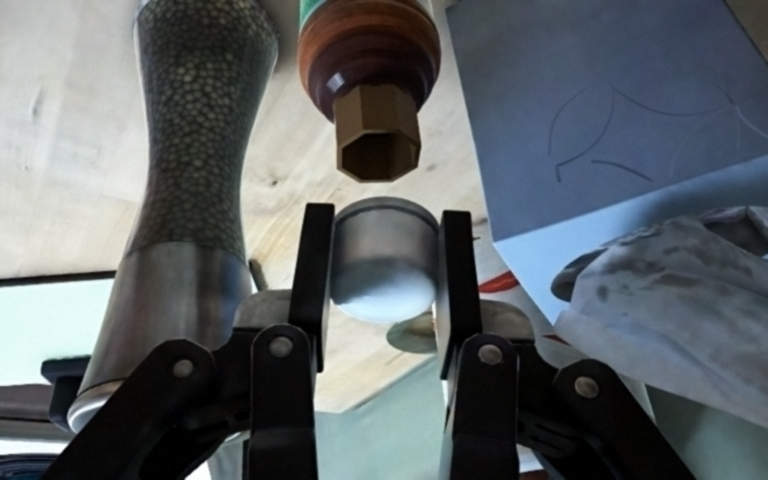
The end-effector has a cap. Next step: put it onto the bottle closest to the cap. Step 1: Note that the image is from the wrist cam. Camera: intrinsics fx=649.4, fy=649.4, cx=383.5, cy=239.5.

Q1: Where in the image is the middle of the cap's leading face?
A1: (384, 235)

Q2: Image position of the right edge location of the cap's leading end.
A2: (441, 233)

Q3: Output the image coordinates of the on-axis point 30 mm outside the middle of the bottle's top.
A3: (387, 250)

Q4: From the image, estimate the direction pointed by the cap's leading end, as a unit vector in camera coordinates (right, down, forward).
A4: [0.02, -0.75, 0.66]

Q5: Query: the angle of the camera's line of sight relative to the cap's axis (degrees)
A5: 48°

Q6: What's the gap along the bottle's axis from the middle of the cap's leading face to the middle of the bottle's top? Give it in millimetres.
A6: 21.3 mm

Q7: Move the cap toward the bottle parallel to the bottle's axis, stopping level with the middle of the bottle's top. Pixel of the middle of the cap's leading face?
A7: (378, 172)

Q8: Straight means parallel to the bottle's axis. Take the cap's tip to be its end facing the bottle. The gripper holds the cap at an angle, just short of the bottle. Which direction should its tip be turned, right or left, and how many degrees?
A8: Left, 5 degrees

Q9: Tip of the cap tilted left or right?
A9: Right

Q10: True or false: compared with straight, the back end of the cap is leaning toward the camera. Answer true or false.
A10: true

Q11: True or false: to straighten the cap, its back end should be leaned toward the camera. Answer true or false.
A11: false

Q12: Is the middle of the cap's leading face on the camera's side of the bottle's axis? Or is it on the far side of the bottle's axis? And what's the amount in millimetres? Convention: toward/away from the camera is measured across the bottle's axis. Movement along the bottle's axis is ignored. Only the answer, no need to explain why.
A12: far side, 6.7 mm

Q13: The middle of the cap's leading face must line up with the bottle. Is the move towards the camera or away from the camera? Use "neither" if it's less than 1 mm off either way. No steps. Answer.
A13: towards

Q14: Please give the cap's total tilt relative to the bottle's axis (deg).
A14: 11°
